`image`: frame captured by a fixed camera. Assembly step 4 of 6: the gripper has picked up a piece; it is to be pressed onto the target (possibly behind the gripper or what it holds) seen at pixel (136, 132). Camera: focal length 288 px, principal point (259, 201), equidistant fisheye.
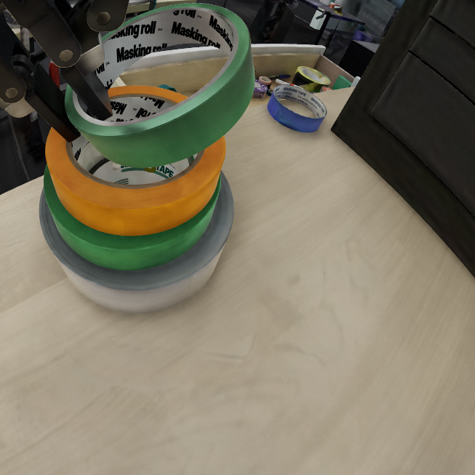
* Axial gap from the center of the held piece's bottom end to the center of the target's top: 0.028 m
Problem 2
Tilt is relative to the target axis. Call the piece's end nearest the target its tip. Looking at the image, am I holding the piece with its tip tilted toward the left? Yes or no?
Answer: No
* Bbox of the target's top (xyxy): [44, 84, 225, 209]
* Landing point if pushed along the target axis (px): (160, 131)
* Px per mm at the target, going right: 1.7
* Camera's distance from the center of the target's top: 16.8 cm
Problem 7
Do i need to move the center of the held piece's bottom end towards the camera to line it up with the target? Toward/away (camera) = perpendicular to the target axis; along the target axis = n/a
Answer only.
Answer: Yes
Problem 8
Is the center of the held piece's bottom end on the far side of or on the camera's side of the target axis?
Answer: Far side
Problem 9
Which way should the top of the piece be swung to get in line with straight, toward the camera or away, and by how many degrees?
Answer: Away from the camera, 13.1°
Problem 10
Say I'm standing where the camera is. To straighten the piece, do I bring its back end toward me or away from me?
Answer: Away
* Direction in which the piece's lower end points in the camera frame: [0.07, 0.37, 0.93]
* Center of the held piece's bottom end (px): (166, 90)
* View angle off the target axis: 50.4°
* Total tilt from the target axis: 27.9°
